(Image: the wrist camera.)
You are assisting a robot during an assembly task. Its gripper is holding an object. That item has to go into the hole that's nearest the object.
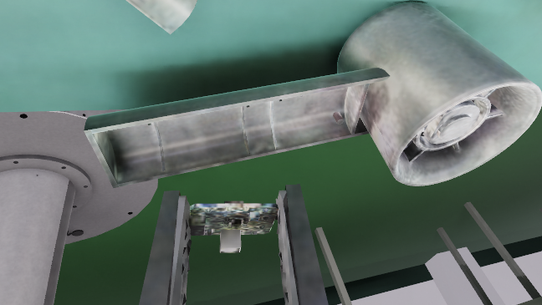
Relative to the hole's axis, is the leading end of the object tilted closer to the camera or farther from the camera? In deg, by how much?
closer, 2 degrees
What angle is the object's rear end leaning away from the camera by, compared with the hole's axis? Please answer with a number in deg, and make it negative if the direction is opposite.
2
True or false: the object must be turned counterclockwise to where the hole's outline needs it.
True
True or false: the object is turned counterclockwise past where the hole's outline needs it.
False
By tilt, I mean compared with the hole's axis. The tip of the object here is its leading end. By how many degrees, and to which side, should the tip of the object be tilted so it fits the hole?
11° to the left
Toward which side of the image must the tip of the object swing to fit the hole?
Left
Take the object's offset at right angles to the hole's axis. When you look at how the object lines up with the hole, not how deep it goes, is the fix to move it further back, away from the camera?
No
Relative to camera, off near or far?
Far
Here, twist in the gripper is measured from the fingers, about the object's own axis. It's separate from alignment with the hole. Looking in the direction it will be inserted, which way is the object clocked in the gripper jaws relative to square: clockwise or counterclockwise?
Clockwise
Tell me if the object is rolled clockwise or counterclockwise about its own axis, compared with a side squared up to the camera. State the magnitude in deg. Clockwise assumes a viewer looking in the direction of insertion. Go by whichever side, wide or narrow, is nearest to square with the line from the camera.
clockwise, 5 degrees
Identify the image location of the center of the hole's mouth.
(241, 134)
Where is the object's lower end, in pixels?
(233, 205)
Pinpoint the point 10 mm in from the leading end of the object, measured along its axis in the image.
(233, 237)
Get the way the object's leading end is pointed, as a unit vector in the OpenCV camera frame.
[-0.07, -0.71, 0.70]
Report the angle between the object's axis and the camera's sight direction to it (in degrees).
66 degrees
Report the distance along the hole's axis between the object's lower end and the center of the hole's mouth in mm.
19 mm
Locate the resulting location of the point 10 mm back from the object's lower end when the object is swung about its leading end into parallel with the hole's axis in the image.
(239, 235)
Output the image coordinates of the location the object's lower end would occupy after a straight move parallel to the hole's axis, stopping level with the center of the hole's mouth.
(223, 157)
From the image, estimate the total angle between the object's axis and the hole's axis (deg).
11 degrees
